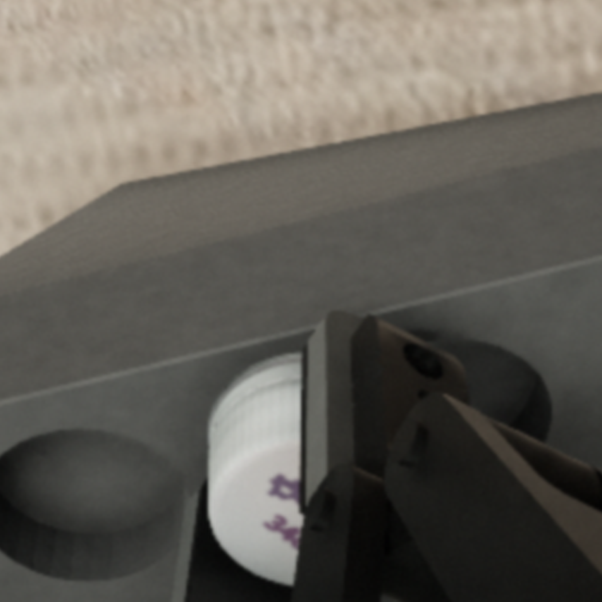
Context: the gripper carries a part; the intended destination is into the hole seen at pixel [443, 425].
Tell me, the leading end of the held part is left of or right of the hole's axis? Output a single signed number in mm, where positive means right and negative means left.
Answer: -20.8
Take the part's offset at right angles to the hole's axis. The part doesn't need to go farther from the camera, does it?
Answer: Yes, it does.
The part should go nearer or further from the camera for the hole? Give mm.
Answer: Further, 6.8 mm.
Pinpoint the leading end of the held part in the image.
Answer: [309, 431]
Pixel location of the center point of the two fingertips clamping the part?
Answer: [314, 459]
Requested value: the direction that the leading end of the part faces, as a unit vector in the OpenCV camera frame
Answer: [0.01, -0.55, 0.84]
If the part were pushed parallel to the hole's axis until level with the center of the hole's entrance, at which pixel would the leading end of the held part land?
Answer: [308, 415]
